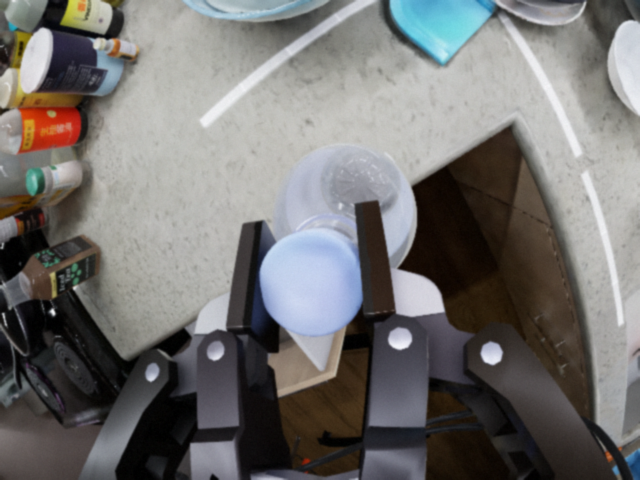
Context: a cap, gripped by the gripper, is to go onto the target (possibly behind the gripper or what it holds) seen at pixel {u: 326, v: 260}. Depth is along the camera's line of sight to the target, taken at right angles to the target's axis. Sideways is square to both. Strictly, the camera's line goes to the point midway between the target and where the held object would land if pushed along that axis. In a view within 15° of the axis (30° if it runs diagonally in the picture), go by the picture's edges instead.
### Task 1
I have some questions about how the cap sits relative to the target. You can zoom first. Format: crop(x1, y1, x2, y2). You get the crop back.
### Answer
crop(220, 190, 400, 370)
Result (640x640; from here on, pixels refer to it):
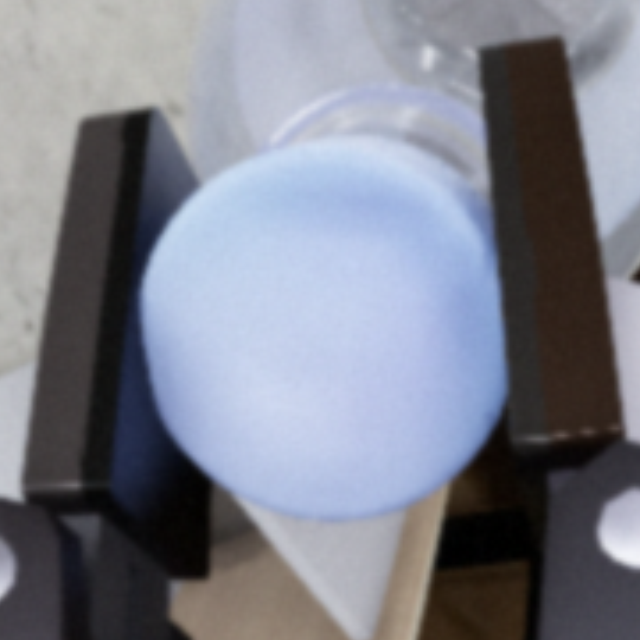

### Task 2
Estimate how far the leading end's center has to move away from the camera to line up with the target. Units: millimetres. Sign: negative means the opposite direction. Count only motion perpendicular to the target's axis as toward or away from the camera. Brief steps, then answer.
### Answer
Leading end at (354, 299), target at (378, 250)
Gap along the axis ≈ 6.0 mm
Pushed straight on, it lands at (365, 275)
Its miss has a component of 27.8 px away from the camera
Scale that way ≈ 9.48 px/mm
Offset = 27.8 / 9.48 = 2.9 mm
=> -2.9

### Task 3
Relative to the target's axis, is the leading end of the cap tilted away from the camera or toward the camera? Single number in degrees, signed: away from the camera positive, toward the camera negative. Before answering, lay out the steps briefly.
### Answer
If it were straight, the cap would be seen about 26° from end-on
It's seen about 13° from end-on
Its rear end leans 26 - 13 = 13° toward the camera, so its leading end points away from the camera
=> 13

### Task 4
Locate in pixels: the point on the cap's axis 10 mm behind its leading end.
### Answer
(335, 319)

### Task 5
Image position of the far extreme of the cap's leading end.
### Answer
(287, 439)

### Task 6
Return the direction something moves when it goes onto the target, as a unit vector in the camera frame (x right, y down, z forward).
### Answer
[0.18, -0.29, 0.94]
